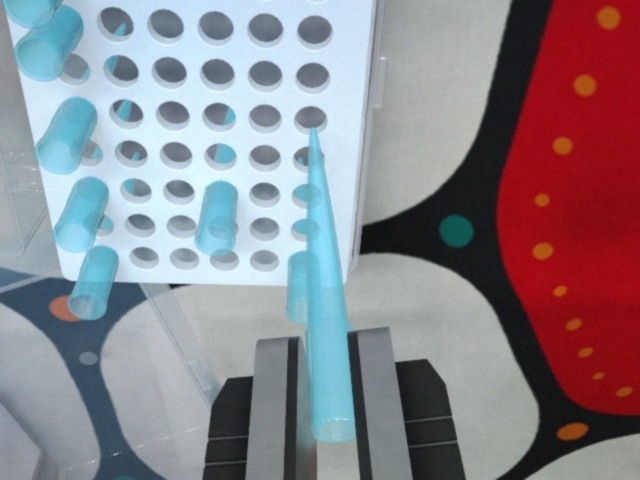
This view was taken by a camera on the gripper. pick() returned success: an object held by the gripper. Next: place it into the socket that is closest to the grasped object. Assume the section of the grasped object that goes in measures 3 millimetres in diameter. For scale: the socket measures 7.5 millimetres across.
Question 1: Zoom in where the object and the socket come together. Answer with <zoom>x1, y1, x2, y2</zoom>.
<zoom>200, 60, 380, 240</zoom>
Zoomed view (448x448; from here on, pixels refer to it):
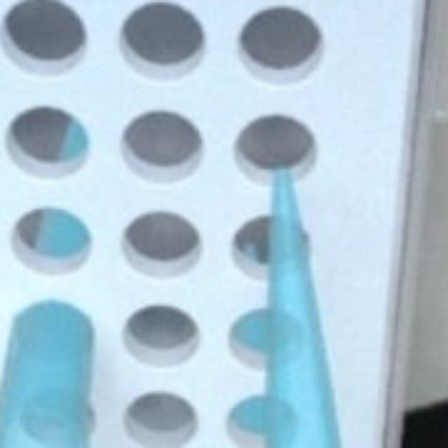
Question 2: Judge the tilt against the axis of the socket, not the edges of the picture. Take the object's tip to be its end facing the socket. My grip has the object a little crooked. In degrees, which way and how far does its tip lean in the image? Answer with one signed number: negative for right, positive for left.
2°
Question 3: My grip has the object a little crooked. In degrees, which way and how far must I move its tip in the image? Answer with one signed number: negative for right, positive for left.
-2°
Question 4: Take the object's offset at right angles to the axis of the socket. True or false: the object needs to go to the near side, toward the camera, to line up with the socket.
False
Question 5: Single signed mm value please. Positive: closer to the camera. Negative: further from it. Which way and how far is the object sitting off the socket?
1.8
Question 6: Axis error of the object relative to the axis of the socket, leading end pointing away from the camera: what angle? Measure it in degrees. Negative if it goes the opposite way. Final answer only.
-15
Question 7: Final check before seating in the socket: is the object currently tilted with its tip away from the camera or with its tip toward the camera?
It is tilted with its tip 15° toward the camera.
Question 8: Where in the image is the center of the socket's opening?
(275, 153)
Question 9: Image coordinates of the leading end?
(281, 172)
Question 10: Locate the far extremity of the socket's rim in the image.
(276, 189)
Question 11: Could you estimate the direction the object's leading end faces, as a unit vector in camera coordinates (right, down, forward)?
[-0.06, -0.78, 0.62]
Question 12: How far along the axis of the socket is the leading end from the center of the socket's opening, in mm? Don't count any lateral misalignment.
7.1 mm
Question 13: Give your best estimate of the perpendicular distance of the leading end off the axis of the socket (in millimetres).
1.9
